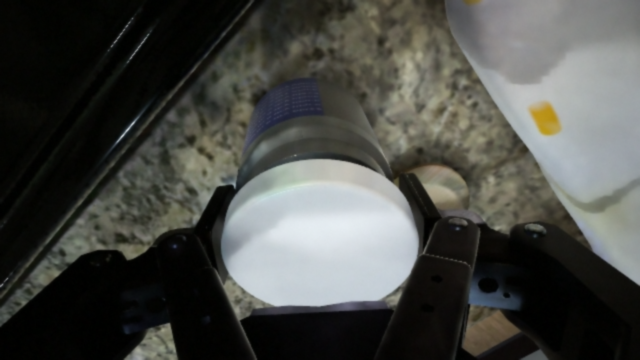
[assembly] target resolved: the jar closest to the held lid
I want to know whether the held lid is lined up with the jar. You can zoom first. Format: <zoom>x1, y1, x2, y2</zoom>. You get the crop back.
<zoom>210, 60, 510, 360</zoom>
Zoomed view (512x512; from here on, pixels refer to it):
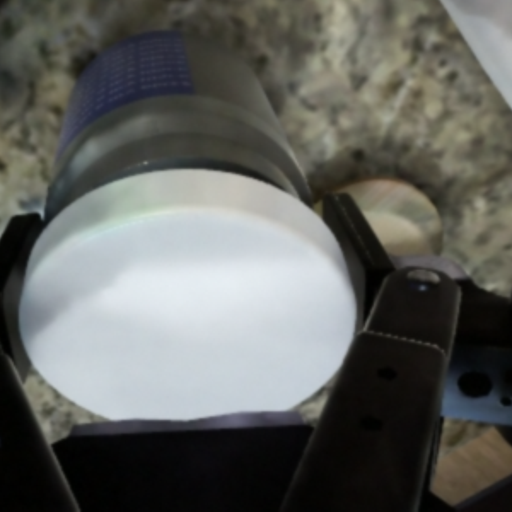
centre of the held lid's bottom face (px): x=187, y=297
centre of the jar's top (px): x=184, y=279
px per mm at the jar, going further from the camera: 3.7
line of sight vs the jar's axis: 38 degrees
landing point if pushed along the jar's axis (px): x=185, y=280
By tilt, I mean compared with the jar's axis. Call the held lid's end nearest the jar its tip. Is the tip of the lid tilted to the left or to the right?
The tip is tilted to the right.
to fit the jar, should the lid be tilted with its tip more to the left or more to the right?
left
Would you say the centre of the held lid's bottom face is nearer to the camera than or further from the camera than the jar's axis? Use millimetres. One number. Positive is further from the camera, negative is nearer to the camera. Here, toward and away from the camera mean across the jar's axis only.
0.4
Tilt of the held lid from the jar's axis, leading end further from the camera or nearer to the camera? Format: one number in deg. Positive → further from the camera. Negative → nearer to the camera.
-8
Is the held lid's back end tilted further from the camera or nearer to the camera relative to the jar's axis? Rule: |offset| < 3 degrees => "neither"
further
